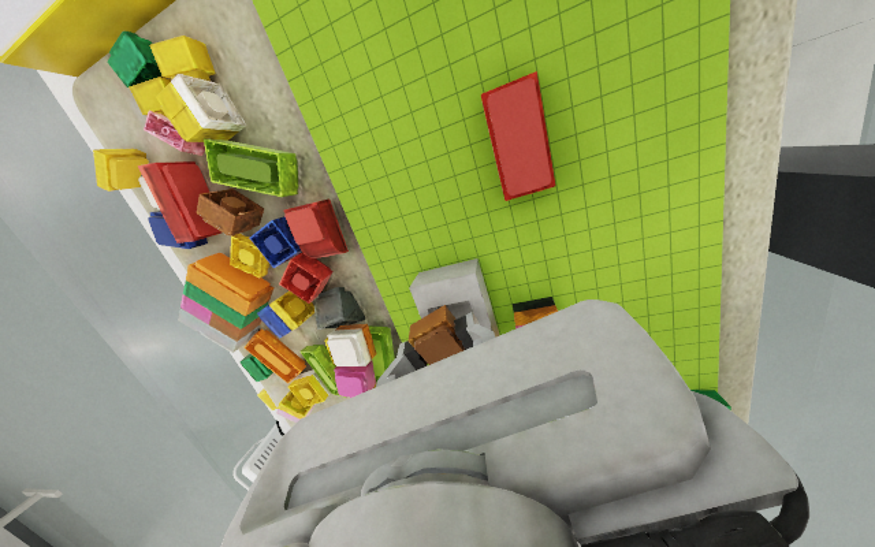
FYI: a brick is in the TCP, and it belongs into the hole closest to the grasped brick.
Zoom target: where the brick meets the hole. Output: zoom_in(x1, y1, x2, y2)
zoom_in(380, 250, 530, 400)
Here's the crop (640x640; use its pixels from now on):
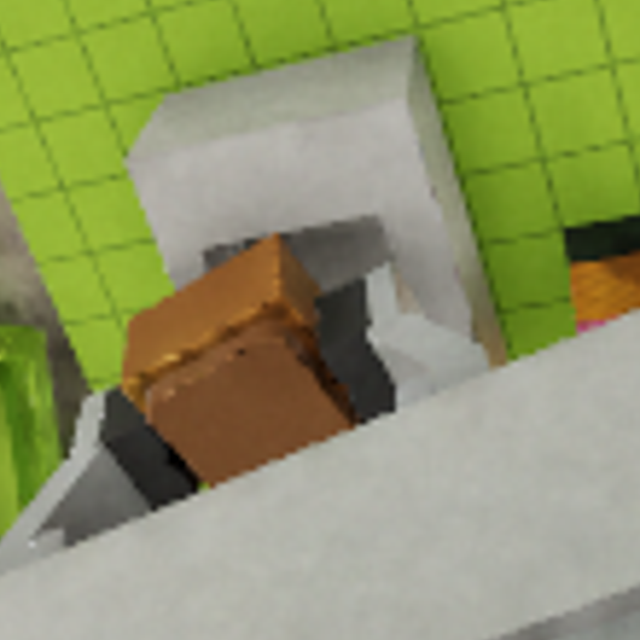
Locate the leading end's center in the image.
(251, 338)
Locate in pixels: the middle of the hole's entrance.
(314, 310)
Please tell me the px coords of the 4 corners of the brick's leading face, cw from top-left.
(127, 319), (276, 231), (373, 356), (228, 436)
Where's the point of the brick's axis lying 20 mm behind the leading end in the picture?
(253, 411)
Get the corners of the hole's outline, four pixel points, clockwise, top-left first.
(199, 248), (379, 212), (429, 371), (256, 399)
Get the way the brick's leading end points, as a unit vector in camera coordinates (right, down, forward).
[-0.01, -0.41, 0.91]
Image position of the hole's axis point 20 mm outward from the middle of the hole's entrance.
(299, 377)
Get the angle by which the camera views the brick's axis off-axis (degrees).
36°
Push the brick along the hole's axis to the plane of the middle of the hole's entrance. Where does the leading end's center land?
(258, 315)
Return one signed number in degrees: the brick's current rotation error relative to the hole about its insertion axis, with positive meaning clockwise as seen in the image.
-16
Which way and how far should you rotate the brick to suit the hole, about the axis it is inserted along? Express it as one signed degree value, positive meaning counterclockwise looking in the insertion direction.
-16°
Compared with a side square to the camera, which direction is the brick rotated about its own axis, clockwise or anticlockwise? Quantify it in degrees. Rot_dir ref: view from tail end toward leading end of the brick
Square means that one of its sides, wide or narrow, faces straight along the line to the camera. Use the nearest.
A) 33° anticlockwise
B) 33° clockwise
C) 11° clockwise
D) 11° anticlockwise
A
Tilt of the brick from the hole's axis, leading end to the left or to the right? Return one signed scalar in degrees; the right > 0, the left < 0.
-11
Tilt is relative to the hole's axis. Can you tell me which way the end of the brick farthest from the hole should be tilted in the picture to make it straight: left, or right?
Left
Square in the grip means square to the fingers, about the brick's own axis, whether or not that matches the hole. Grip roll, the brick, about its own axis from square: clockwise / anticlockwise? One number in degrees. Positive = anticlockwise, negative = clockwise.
6
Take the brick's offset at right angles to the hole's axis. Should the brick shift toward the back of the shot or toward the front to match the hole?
Toward the front
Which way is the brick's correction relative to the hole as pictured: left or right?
Right
